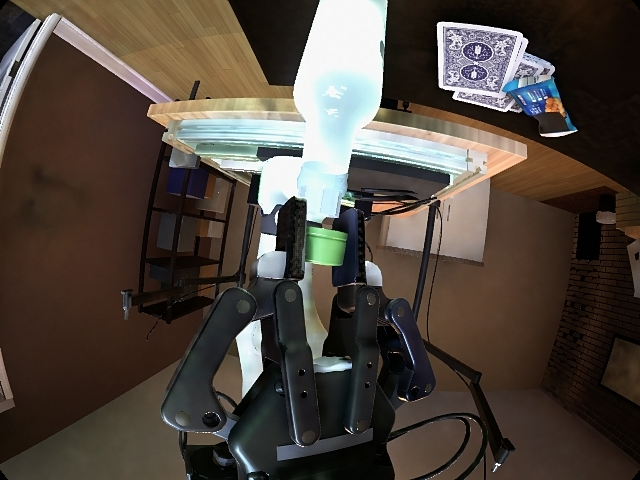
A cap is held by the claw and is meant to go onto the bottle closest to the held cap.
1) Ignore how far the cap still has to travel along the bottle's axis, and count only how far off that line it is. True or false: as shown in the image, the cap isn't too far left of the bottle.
True

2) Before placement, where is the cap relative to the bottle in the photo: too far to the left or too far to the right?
It's too far to the right.
